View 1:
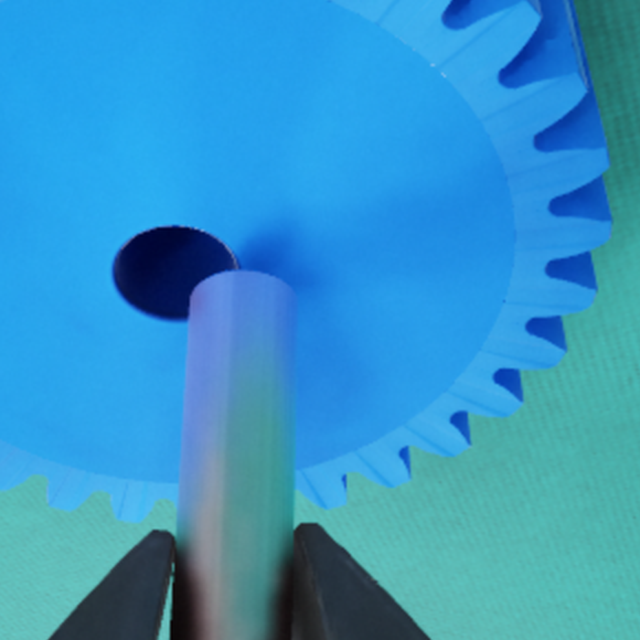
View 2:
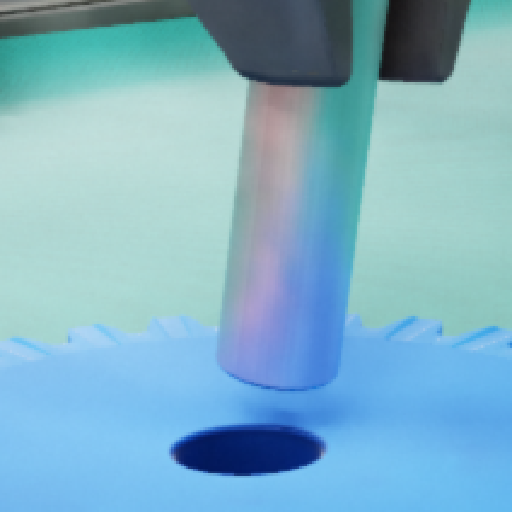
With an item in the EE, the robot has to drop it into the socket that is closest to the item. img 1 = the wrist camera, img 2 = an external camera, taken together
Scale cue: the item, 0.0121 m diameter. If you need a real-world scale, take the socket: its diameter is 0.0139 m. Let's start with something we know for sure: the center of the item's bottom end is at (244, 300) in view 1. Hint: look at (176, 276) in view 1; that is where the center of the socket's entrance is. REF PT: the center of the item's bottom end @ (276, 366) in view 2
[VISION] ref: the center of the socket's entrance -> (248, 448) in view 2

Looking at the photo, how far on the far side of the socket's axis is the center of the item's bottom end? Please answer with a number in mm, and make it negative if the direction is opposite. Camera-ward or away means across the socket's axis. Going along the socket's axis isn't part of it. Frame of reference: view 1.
-2
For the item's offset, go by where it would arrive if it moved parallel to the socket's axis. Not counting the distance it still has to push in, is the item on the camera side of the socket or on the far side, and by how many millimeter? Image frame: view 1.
On the camera side, 2 mm.
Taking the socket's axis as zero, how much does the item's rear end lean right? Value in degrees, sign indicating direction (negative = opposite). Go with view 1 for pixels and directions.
-1
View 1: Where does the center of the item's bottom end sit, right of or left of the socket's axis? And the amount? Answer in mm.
8 mm right
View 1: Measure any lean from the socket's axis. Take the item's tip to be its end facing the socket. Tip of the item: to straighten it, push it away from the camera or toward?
Away
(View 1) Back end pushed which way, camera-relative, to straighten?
Toward the camera.
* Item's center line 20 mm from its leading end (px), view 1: (237, 456)
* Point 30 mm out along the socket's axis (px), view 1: (163, 477)
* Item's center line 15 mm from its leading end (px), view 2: (294, 222)
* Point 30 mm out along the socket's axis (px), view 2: (240, 138)
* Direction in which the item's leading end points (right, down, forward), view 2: [-0.12, 0.96, 0.26]
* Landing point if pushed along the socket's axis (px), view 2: (278, 422)
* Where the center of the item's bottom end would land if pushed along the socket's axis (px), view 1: (244, 265)
